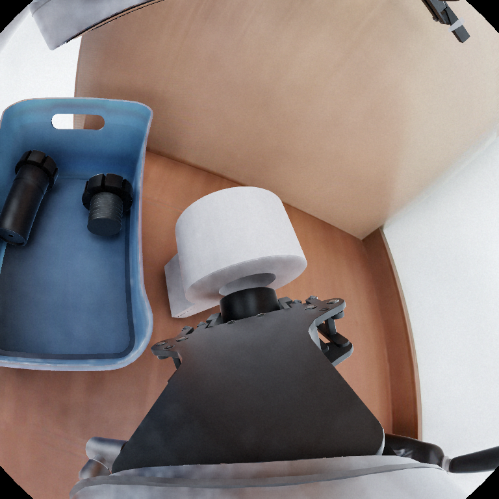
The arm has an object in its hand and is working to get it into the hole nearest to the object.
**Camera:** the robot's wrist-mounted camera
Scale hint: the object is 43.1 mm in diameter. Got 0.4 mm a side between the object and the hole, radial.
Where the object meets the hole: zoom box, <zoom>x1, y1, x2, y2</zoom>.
<zoom>190, 250, 300, 360</zoom>
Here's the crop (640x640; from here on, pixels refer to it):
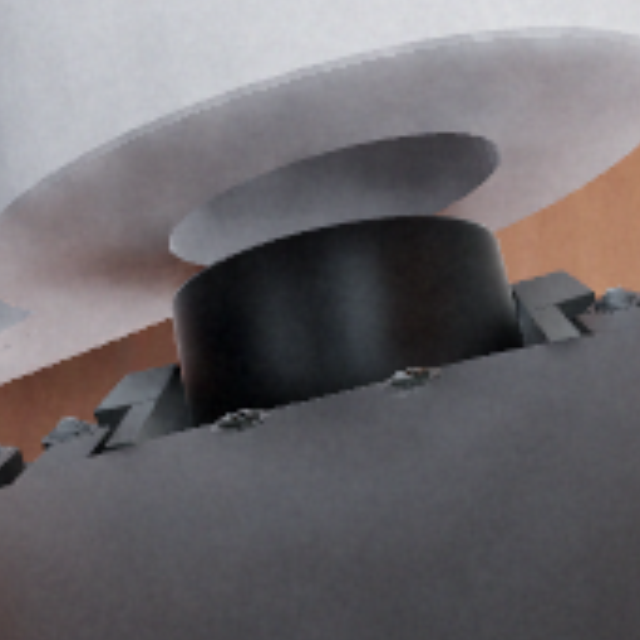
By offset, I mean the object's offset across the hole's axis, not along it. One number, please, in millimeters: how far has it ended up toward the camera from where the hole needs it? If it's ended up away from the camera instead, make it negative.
-5.0 mm
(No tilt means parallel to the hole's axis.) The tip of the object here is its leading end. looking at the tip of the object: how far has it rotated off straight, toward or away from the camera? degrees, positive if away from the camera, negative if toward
+4°
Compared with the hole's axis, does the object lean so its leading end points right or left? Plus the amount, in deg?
right, 4°
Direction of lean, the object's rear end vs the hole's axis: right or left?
left
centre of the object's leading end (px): (335, 277)
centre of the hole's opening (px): (337, 205)
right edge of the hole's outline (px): (501, 157)
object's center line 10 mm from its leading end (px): (350, 351)
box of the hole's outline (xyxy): [169, 132, 501, 266]
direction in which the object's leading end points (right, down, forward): [-0.20, -0.85, 0.48]
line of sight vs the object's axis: 73°
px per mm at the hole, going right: 7.8
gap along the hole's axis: 7.8 mm
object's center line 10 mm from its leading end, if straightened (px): (355, 350)
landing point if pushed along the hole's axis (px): (319, 221)
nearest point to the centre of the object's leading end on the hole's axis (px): (353, 262)
